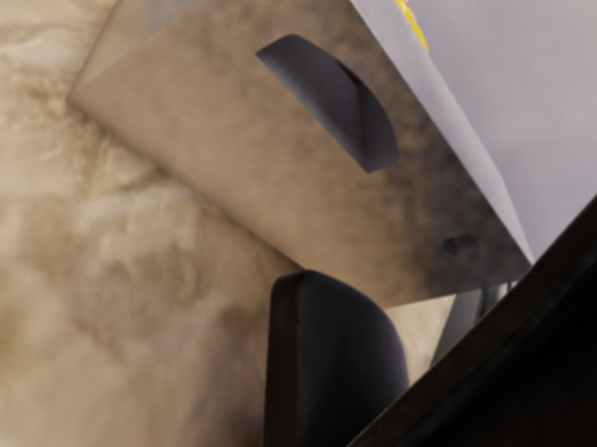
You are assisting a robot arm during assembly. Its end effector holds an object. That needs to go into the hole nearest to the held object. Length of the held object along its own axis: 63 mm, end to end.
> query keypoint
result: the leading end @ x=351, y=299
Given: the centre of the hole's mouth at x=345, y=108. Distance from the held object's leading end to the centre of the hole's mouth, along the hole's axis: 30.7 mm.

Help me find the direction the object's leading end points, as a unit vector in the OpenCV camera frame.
[0.07, -0.73, 0.68]
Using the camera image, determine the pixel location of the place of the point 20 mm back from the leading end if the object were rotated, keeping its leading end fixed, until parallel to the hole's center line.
x=362, y=425
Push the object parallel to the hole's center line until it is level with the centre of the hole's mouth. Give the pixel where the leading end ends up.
x=340, y=169
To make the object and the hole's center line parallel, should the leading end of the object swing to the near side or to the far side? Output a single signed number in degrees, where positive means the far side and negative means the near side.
-1
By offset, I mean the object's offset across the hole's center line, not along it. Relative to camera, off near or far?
Far
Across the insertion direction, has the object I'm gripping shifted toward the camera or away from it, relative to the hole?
It has shifted away from the camera.
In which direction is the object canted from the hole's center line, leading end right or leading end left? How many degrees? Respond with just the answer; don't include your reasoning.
0°
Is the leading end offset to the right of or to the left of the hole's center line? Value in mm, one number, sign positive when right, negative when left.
-2.2
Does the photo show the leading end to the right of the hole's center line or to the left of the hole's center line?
Left
